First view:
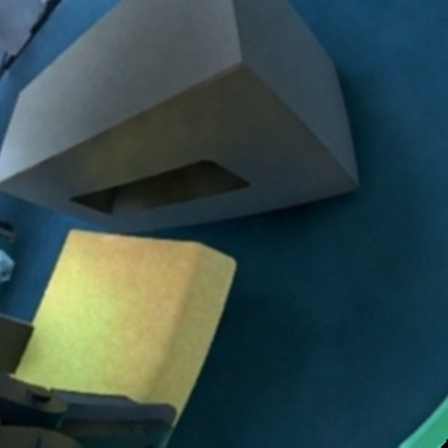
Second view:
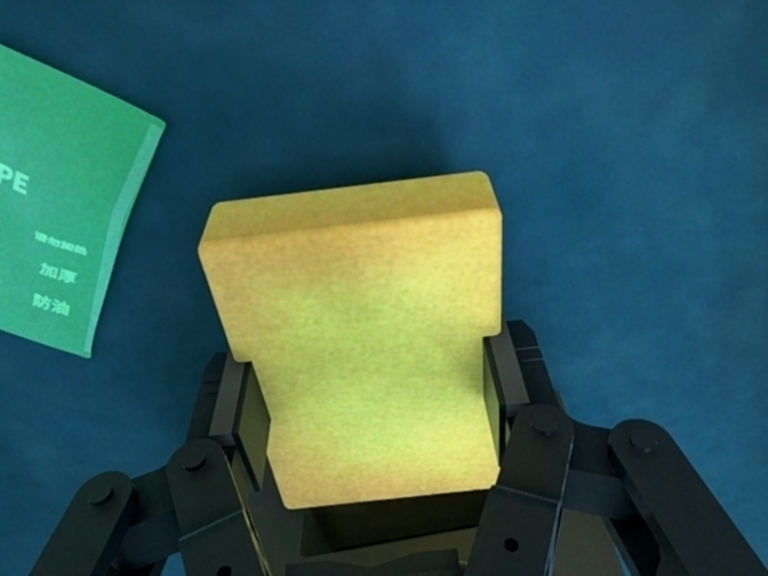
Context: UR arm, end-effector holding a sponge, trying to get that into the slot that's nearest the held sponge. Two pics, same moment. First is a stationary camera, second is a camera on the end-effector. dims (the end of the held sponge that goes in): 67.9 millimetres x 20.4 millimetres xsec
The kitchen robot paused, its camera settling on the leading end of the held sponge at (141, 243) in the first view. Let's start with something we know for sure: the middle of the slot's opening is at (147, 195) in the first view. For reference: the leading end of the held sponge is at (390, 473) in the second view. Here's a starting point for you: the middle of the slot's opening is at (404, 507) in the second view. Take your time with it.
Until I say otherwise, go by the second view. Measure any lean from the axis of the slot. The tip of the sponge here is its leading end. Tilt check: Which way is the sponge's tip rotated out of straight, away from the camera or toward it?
The tip is rotated 7° away from the camera.
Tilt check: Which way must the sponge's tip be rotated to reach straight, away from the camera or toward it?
The tip must be rotated 7° toward the camera.
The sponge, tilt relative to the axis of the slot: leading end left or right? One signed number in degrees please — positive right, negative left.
-6
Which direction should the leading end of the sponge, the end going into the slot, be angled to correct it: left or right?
right
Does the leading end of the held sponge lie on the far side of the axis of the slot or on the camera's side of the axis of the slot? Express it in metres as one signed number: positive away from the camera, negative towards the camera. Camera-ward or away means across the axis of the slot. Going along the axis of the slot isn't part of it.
0.000
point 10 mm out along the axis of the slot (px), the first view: (144, 222)
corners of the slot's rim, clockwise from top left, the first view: (66, 199), (208, 158), (254, 185), (111, 215)
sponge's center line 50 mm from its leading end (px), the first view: (89, 379)
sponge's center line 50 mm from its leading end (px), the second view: (369, 363)
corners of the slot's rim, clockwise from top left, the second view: (306, 496), (504, 458), (518, 519), (299, 558)
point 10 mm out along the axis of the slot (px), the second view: (396, 488)
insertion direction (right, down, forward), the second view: [0.26, 0.81, 0.53]
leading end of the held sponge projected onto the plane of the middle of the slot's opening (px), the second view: (403, 507)
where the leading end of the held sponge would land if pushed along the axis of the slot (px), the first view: (148, 195)
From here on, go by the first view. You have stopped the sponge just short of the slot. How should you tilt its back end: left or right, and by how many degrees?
Right, 9°
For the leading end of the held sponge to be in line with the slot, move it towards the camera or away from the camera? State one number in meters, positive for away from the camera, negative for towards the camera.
0.000
